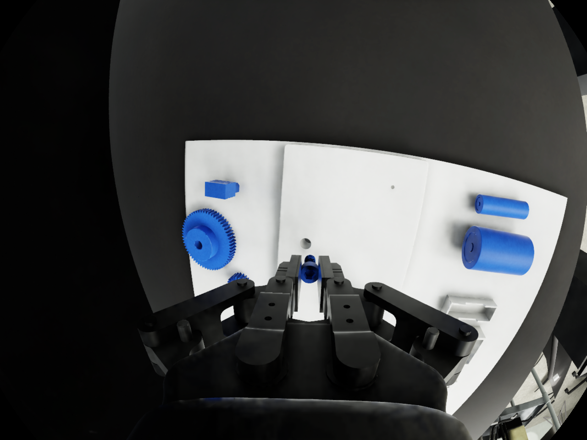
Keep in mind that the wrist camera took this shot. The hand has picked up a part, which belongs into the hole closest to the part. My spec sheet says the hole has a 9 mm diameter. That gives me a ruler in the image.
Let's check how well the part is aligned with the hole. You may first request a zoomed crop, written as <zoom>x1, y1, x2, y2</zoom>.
<zoom>250, 200, 350, 300</zoom>
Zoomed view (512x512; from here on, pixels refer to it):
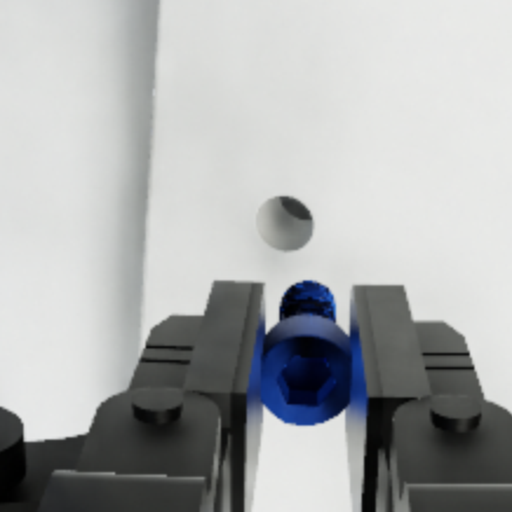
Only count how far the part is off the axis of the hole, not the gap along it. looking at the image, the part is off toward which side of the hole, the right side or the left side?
the right side
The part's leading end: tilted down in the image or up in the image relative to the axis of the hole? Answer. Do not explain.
down
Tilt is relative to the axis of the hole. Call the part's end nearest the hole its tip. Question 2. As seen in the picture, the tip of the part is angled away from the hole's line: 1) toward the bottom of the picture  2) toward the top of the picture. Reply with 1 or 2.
1
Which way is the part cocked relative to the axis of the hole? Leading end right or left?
left
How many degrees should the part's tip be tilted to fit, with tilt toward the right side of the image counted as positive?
13°
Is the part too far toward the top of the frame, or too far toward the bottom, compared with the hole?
Too far toward the bottom
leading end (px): (307, 305)
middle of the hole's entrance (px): (284, 224)
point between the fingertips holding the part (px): (305, 372)
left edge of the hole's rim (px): (255, 220)
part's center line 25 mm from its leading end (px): (306, 372)
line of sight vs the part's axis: 20 degrees
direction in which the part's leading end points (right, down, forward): [0.08, -0.18, 0.98]
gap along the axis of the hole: 8.5 mm
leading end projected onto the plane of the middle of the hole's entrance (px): (320, 283)
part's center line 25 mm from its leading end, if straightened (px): (262, 383)
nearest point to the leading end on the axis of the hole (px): (269, 244)
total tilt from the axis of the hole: 14 degrees
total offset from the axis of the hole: 11.0 mm
